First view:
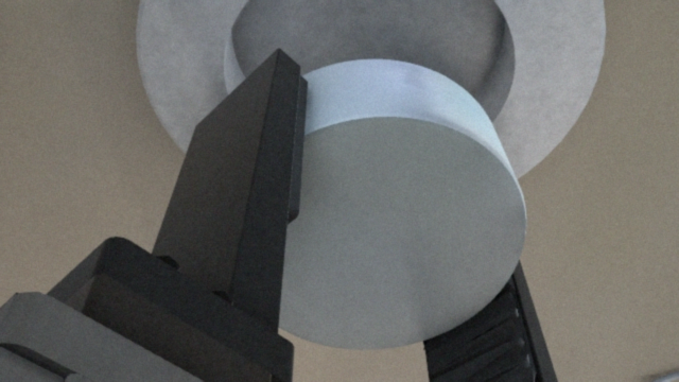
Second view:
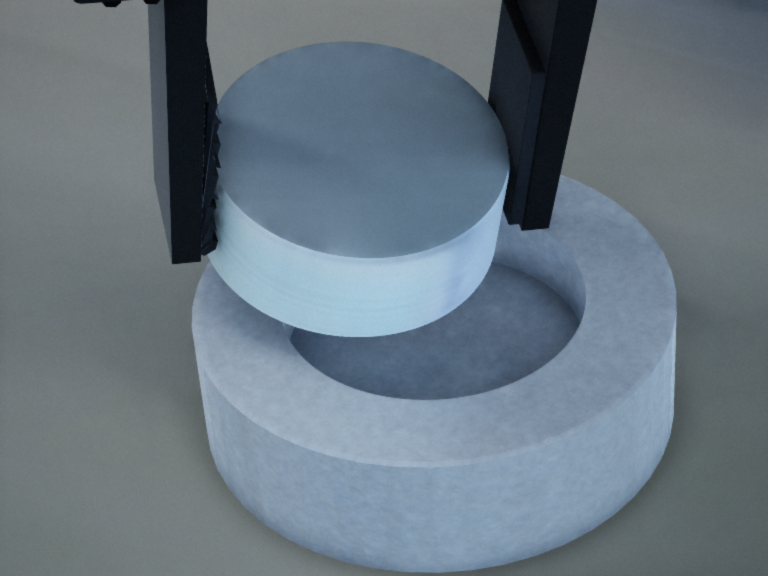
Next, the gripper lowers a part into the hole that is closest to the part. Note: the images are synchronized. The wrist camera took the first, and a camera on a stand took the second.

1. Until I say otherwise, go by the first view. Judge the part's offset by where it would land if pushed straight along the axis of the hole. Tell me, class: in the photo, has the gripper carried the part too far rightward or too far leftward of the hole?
It has carried it too far leftward.
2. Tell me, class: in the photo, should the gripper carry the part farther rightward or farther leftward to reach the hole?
It should carry it farther rightward.
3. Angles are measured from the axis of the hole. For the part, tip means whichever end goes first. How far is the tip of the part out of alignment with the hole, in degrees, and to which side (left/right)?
4 degrees, left
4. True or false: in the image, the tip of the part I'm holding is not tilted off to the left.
False
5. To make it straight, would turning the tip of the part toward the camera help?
Yes
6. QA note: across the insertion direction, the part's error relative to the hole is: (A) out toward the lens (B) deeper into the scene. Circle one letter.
B
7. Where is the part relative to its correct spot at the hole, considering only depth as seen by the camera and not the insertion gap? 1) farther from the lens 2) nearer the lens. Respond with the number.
1
